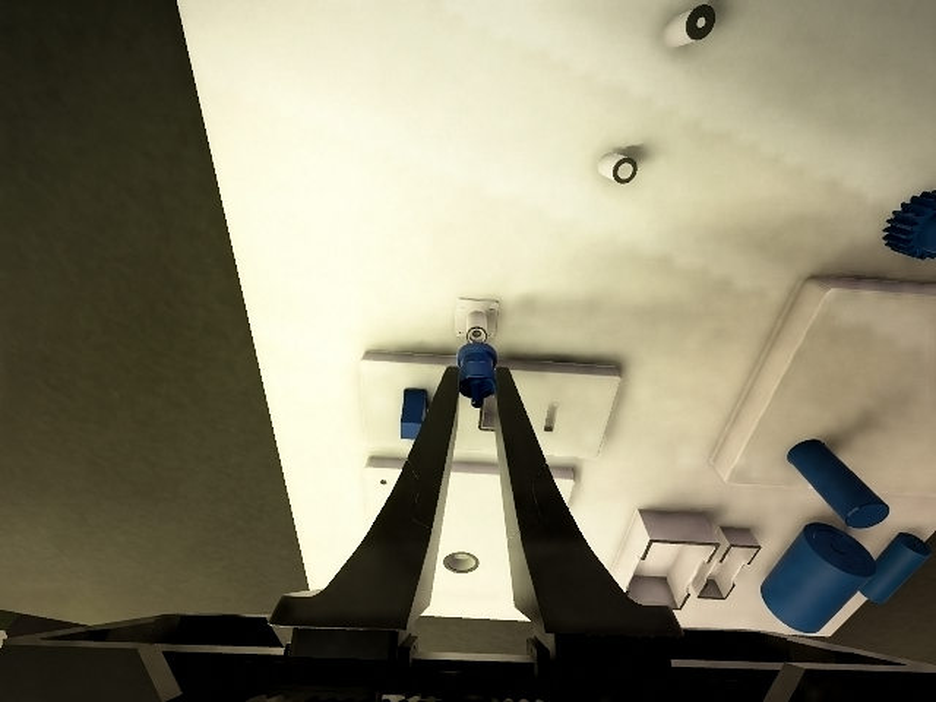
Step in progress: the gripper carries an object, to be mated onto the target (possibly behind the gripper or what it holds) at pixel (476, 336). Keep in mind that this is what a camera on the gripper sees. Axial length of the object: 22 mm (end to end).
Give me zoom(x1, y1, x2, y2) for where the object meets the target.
zoom(410, 280, 560, 430)
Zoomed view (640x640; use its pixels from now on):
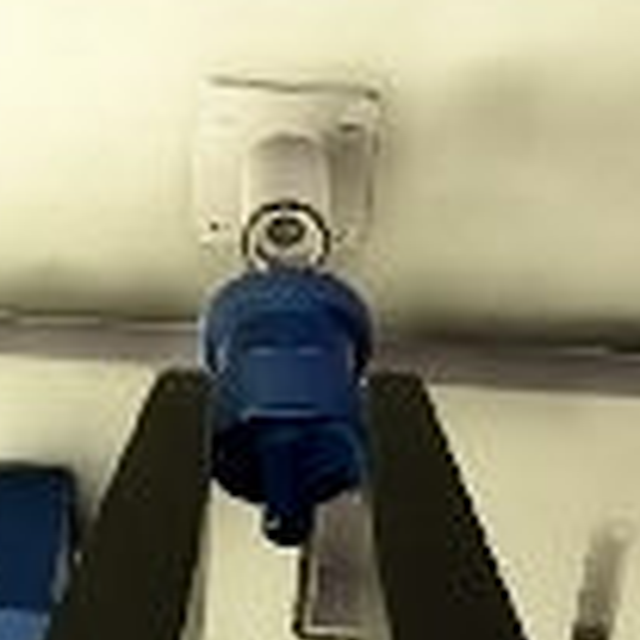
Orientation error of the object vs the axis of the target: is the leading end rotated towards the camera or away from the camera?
towards
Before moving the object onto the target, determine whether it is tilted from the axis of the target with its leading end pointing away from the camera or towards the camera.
towards
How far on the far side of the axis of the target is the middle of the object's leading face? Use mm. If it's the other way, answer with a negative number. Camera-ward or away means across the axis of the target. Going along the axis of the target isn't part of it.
-2.2
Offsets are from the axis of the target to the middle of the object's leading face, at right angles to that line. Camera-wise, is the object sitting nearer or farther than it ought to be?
nearer
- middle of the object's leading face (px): (286, 323)
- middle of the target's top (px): (285, 242)
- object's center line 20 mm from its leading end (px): (287, 515)
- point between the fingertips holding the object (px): (272, 392)
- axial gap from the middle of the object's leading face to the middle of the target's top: 18.4 mm
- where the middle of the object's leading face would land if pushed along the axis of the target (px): (286, 221)
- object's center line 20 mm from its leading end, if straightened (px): (287, 462)
